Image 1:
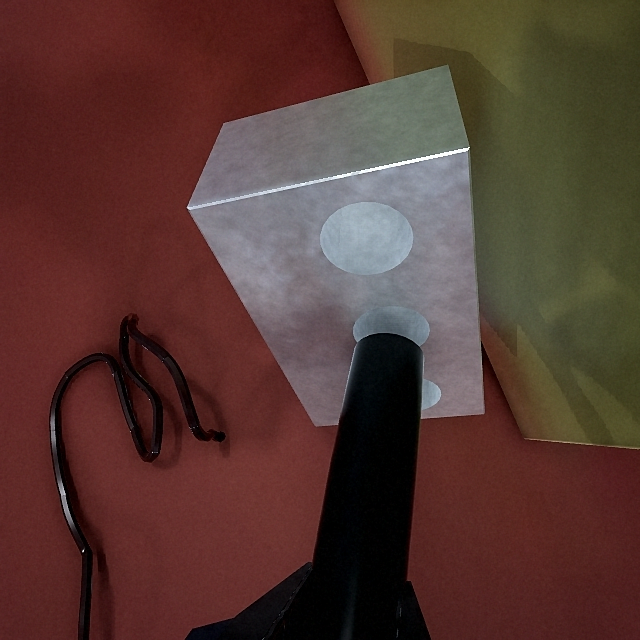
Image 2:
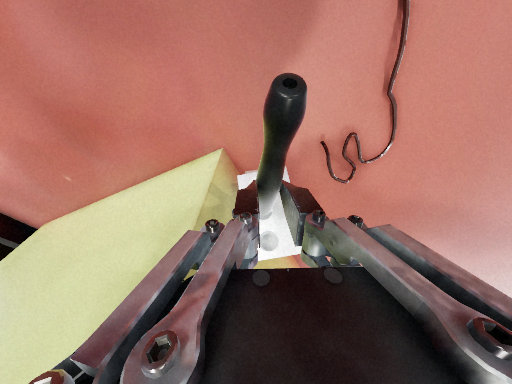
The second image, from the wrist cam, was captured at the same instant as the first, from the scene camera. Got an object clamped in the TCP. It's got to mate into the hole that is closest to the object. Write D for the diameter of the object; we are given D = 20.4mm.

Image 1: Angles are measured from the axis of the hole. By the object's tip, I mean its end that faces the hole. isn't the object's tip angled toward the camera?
yes
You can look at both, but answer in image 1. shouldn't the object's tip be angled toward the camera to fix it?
no
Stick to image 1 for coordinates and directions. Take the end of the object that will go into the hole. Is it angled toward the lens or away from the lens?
Toward the lens
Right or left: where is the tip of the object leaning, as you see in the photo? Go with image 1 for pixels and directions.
right
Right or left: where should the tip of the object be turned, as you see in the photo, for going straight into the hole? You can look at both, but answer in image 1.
left
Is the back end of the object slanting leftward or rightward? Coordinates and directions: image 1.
It slants leftward.
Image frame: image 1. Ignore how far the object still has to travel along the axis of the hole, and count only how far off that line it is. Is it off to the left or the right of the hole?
left
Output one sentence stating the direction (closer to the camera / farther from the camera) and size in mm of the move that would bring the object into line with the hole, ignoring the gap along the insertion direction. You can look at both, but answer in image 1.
Move it 3.0 mm closer to the camera.
